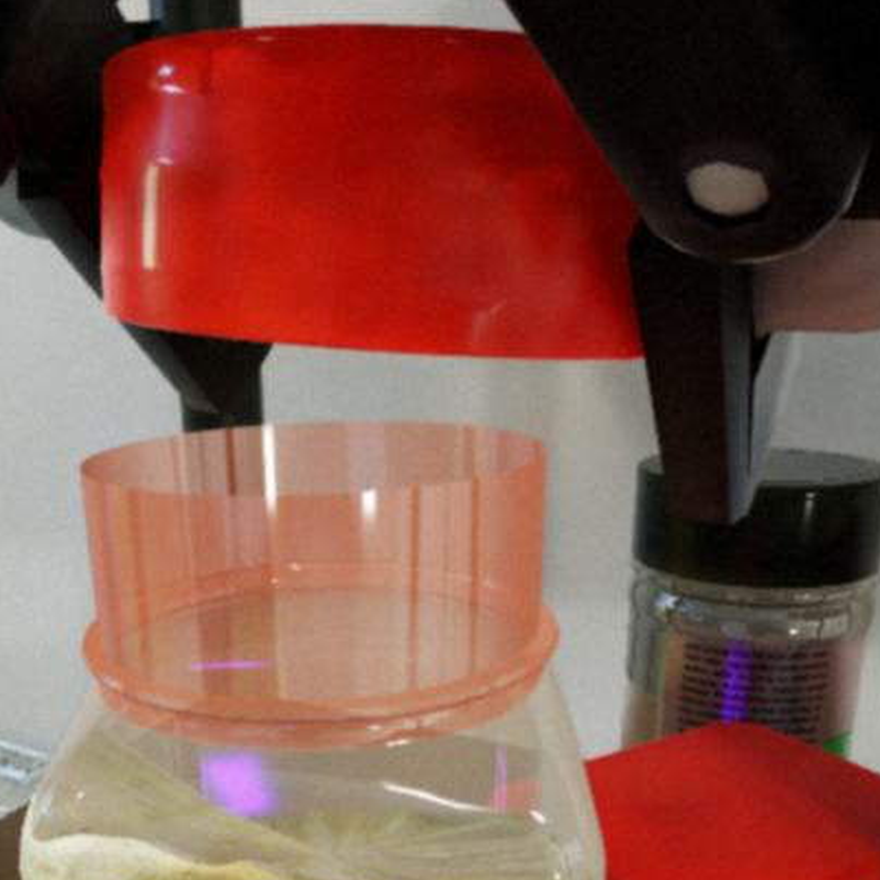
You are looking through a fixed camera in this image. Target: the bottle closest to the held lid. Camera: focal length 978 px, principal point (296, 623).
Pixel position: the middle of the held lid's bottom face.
(397, 325)
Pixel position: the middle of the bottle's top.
(317, 615)
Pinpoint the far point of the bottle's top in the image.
(323, 555)
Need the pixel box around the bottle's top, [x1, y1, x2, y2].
[80, 556, 559, 709]
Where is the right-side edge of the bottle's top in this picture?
(557, 609)
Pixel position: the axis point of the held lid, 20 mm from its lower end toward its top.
(417, 89)
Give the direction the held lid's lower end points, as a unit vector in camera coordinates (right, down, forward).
[-0.05, 0.93, 0.36]
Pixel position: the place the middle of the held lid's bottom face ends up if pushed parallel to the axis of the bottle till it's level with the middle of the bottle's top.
(400, 630)
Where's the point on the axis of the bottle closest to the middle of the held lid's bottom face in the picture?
(307, 327)
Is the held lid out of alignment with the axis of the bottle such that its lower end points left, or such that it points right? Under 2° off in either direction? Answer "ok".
Left
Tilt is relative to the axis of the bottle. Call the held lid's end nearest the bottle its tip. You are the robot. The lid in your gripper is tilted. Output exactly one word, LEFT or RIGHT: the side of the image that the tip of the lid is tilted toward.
LEFT
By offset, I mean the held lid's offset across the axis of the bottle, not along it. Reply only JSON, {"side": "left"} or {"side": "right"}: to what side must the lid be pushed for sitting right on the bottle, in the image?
{"side": "left"}
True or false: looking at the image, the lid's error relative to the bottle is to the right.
True
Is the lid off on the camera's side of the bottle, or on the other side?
the camera's side
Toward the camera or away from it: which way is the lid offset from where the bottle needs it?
Toward
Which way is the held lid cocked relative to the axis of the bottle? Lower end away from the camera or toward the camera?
Away
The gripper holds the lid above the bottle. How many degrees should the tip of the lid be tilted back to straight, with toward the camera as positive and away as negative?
+2°
